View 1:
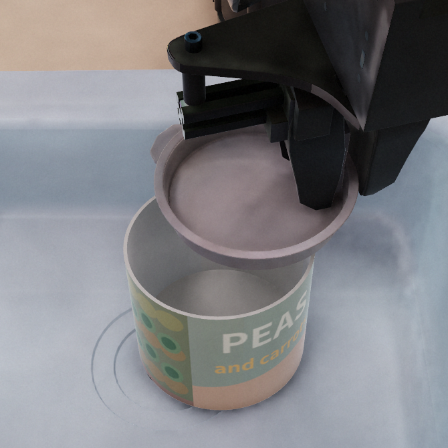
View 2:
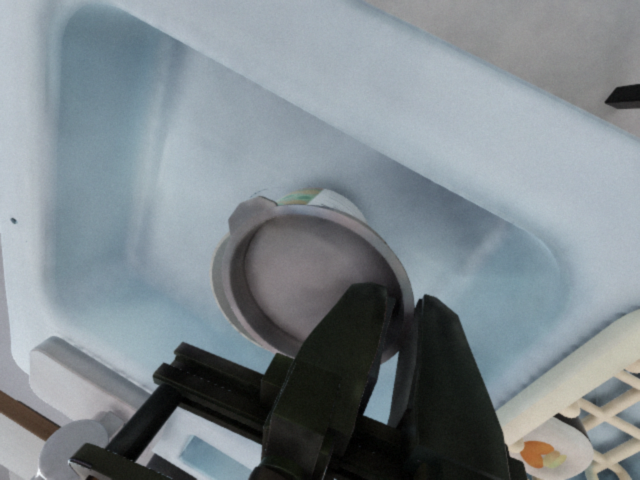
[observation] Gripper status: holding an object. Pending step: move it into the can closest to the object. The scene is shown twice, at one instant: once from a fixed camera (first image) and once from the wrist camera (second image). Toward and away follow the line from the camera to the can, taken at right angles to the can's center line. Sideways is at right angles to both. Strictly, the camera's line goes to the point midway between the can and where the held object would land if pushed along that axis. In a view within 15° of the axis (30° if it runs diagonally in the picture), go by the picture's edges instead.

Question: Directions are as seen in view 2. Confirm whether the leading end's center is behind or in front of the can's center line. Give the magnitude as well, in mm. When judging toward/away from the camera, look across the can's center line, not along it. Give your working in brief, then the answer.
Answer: View 2: leading end at (319,283), can at (279,294)
View 1: leading end at (254,198), can at (219,242)
Let g be the gap along the axis, d the offset away from view 2's camera, and s the offset to the right in view 2
s ≈ 10.7 mm
In view 2 it looks -11.5 mm out along the axis: 0.64 g + 0.77 d - 0.05 s = -11.5
In view 1 it looks 14.5 mm out along the axis: 0.67 g - 0.74 d - 0.07 s = 14.5
Solving: g = 3.7 mm, d = -17.3 mm
=> in front, 17.3 mm
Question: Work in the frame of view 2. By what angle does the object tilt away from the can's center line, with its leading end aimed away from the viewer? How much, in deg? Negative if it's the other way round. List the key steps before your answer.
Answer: If it were straight, the object would be seen about 34° from end-on
It's seen about 38° from end-on
Its back end leans 38 - 34 = 4° away from the viewer, so its leading end points toward the viewer
=> -4
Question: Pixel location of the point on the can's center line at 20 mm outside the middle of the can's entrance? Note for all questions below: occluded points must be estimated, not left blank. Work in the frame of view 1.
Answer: (218,199)
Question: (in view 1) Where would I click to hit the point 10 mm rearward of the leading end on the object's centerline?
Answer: (255,178)
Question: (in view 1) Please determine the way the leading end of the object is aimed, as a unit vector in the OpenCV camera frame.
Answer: [0.04, 0.55, 0.83]
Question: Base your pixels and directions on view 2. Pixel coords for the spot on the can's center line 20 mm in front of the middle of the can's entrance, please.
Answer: (256,325)
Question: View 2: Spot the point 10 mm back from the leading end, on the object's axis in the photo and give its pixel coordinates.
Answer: (310,299)
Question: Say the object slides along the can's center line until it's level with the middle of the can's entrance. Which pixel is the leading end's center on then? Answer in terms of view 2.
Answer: (322,278)
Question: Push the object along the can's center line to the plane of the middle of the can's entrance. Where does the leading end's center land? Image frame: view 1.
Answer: (254,206)
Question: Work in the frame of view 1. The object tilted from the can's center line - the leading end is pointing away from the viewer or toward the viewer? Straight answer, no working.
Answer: away
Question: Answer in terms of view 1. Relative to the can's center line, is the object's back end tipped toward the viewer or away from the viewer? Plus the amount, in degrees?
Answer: toward, 4 degrees
